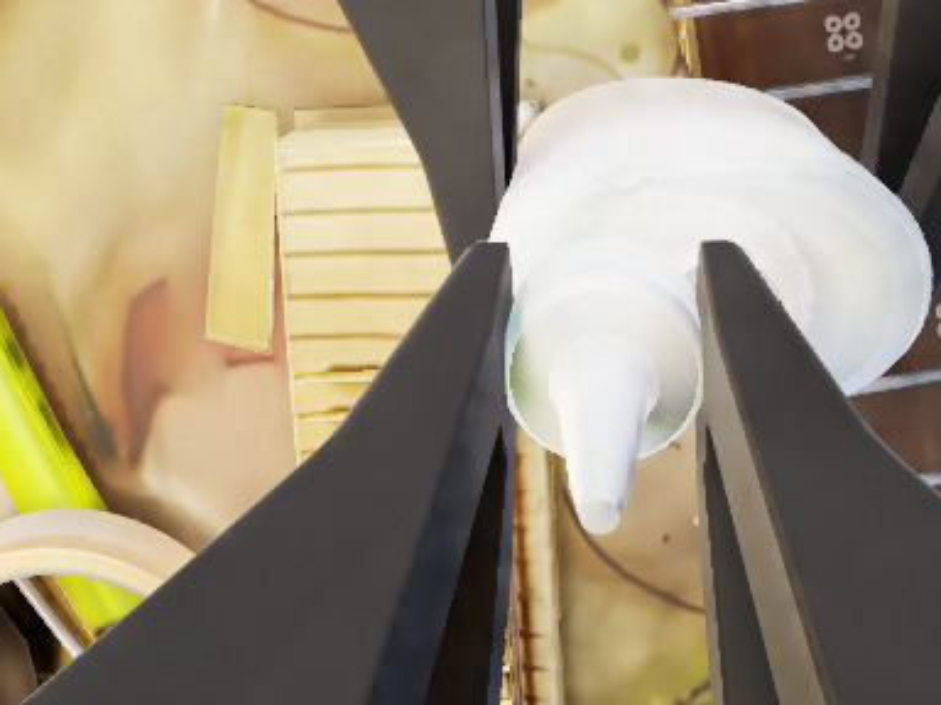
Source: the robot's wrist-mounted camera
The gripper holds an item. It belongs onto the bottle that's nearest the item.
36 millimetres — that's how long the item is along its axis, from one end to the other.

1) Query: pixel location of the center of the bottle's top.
[719, 326]
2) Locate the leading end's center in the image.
[605, 330]
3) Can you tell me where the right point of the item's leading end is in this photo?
[701, 316]
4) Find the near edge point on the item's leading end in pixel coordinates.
[590, 238]
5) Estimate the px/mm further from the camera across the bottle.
10.9
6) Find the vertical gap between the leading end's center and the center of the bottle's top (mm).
2.9 mm
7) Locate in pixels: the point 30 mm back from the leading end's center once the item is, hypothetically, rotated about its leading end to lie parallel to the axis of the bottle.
[604, 457]
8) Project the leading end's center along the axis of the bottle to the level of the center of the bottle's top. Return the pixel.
[605, 321]
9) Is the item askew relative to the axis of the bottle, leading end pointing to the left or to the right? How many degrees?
Right, 1 degree
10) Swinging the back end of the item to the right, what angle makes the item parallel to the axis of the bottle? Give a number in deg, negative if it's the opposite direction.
1
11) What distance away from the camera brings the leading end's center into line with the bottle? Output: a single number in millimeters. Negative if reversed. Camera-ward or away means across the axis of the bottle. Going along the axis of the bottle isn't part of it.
2.0
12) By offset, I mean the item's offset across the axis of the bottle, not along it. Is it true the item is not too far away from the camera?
Yes
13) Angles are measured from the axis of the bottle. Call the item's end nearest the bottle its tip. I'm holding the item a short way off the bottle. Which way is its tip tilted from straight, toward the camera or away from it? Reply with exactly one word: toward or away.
toward
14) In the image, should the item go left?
No
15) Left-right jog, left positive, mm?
-9.7 mm
